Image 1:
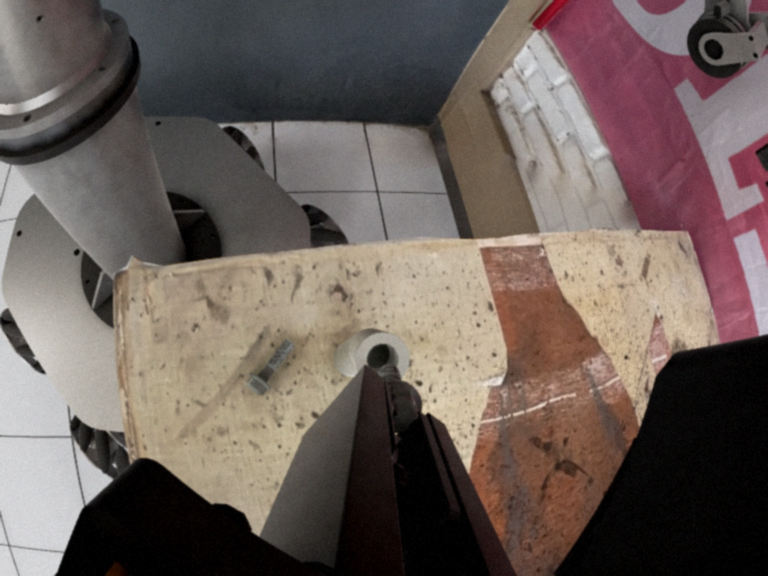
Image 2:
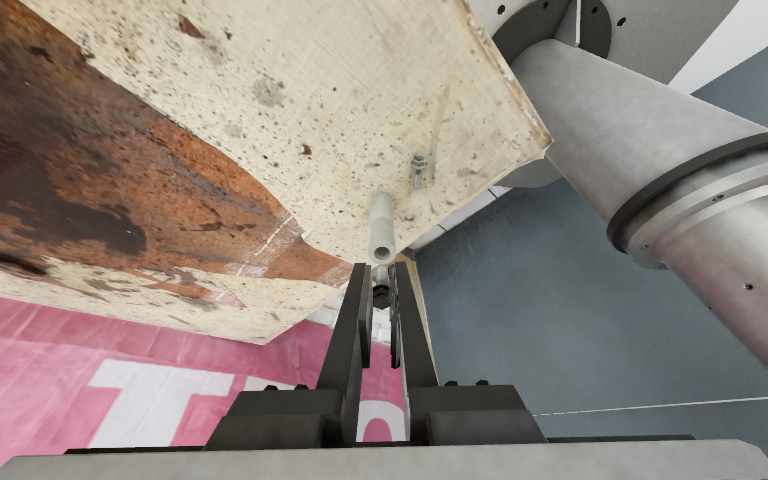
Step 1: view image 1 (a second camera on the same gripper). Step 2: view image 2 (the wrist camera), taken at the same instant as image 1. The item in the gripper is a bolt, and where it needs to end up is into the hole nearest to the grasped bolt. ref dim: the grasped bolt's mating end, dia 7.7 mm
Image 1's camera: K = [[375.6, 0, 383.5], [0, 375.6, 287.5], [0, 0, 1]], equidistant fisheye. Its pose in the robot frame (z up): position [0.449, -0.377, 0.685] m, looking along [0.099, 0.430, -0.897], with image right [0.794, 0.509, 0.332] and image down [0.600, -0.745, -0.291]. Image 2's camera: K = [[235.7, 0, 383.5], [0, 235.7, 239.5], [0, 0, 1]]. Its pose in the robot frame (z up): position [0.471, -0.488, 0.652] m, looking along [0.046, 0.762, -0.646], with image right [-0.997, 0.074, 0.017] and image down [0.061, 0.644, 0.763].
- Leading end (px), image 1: [388, 374]
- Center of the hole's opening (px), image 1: [382, 359]
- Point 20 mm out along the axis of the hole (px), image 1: [390, 365]
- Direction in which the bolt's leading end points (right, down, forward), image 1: [-0.04, -0.07, 1.00]
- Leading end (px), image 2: [382, 270]
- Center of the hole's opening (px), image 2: [382, 253]
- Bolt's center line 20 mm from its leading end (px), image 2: [381, 285]
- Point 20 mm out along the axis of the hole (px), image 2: [382, 269]
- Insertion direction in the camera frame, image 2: [-0.01, -0.54, 0.84]
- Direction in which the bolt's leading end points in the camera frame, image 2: [0.00, -0.38, 0.93]
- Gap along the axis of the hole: 25.1 mm
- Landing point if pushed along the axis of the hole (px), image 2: [381, 250]
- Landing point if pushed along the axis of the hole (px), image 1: [379, 365]
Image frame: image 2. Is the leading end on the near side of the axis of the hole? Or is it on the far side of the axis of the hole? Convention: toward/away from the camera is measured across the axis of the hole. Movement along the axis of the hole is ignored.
Near side
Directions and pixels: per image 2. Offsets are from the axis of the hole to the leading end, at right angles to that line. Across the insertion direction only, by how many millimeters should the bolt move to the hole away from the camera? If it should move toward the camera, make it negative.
+2.9 mm
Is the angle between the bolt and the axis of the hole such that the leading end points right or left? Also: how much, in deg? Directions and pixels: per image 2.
Right, 1 deg
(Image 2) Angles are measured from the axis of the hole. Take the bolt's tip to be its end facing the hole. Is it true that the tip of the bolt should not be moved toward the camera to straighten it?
No
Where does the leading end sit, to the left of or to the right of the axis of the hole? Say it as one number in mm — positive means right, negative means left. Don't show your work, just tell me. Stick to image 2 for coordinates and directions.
-0.3
